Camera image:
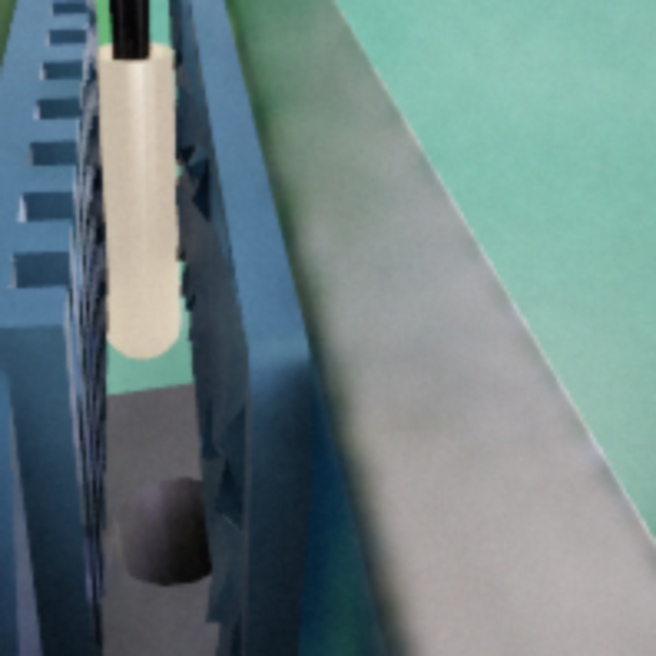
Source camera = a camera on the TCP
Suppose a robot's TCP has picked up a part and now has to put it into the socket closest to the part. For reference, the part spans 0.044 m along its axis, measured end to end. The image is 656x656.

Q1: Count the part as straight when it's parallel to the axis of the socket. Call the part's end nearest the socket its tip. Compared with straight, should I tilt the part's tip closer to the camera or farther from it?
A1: Farther from the camera.

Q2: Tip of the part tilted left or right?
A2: Left

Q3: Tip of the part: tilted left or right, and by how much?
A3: Left by 7°

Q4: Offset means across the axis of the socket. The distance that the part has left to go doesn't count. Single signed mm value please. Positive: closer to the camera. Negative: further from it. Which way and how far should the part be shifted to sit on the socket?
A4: -1.0

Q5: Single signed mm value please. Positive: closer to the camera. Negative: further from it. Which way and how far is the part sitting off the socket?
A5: 1.0
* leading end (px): (143, 345)
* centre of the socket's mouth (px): (176, 528)
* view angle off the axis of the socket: 46°
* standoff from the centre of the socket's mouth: 19.2 mm
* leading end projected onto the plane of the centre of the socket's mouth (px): (176, 537)
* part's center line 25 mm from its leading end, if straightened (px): (89, 35)
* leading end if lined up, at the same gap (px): (143, 338)
